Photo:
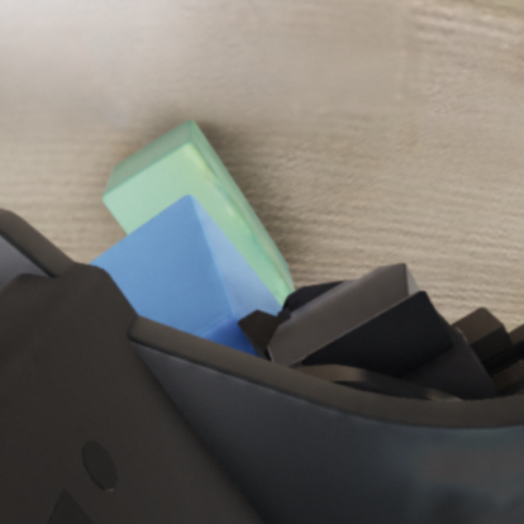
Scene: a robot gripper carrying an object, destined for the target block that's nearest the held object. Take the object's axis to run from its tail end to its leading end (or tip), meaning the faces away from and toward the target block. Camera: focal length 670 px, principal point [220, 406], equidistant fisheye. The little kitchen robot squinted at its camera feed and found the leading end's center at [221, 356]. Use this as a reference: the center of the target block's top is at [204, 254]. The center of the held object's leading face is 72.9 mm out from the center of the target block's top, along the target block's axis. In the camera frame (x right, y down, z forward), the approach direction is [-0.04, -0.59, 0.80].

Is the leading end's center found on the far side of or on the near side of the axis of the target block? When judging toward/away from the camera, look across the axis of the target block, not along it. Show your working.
Leading end at [221, 356], target block at [204, 254]
Gap along the axis ≈ 72.9 mm
Pushed straight on, it lands at [210, 208]
Its miss has a component of 45.4 px to the near side
Scale that way ≈ 3.45 px/mm
Offset = 45.4 / 3.45 = 13.2 mm
=> Near side
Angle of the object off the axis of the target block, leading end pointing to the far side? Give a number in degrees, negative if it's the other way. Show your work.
If it were straight, the object would be seen about 32° from end-on
It's seen about 42° from end-on
Its tail end leans 42 - 32 = 10° to the far side, so its leading end points to the near side
=> -10
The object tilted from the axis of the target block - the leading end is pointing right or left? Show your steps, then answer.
Leading end at [221, 356]
10 mm back along its center line: [234, 397]
If it were straight, that would be at [224, 391]
The difference has a component of 9.9 px right
At about 6.43 px/mm, that's 9.9 / 6.43 = 1.5 mm
Its tail end leans asin(1.5 / 10) = 9° that way, so its leading end points left
=> Left
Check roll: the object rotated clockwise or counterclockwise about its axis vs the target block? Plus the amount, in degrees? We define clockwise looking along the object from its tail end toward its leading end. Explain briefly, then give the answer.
Across its leading end, its midline runs from [153, 397] to [294, 313]
Matched to the target block, that would run from [152, 396] to [294, 314]
So it's rolled about 1° counterclockwise
=> Counterclockwise, 1°
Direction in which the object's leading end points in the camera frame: [-0.20, -0.70, 0.69]
